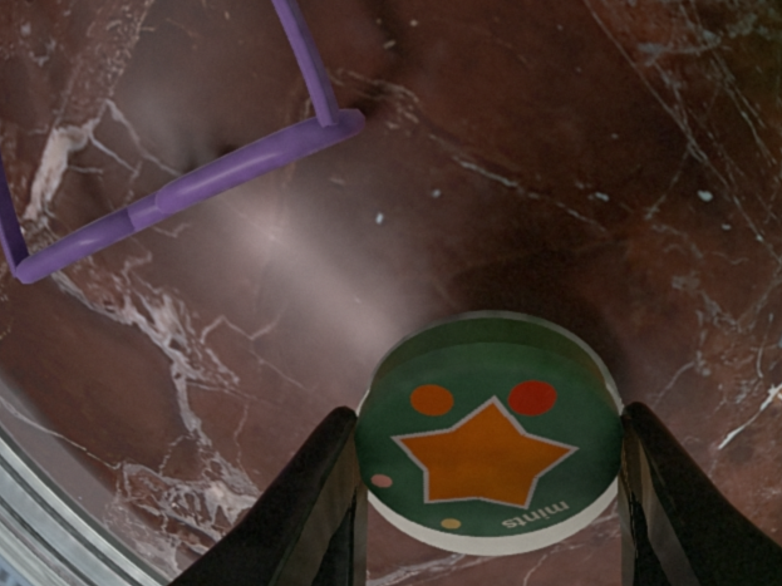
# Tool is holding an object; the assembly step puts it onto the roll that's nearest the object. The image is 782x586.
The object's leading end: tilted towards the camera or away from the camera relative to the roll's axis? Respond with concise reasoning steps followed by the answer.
If it were straight, the object would be seen about 33° from end-on
It's seen about 45° from end-on
Its tail end leans 45 - 33 = 12° away from the camera, so its leading end points towards the camera
Final answer: towards
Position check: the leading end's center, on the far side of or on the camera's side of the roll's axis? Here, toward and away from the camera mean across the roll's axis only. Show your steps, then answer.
Leading end at [488, 409], roll at [490, 461]
Gap along the axis ≈ 22.8 mm
Pushed straight on, it lands at [488, 355]
Its miss has a component of 105.9 px towards the camera
Scale that way ≈ 3.42 px/mm
Offset = 105.9 / 3.42 = 31.0 mm
Final answer: camera's side
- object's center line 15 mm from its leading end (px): [489, 469]
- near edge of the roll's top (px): [491, 335]
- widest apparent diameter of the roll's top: 282 px
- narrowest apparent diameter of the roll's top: 219 px
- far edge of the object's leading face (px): [487, 481]
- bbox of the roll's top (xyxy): [350, 336, 631, 555]
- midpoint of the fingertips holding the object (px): [488, 440]
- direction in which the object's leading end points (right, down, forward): [0.00, -0.42, 0.91]
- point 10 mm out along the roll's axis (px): [490, 486]
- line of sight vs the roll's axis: 38°
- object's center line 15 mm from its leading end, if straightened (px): [487, 456]
